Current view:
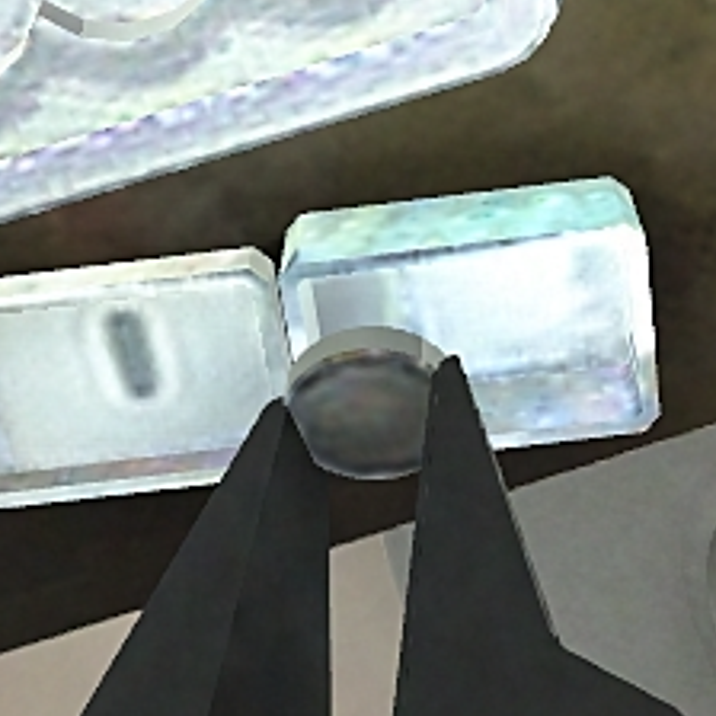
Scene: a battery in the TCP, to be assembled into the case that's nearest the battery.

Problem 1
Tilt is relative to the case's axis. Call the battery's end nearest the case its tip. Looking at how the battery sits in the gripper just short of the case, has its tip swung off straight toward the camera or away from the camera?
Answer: Its tip has swung 11.5° toward the camera.
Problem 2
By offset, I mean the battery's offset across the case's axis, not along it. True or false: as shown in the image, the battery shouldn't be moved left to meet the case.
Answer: True
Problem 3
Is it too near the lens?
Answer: Yes
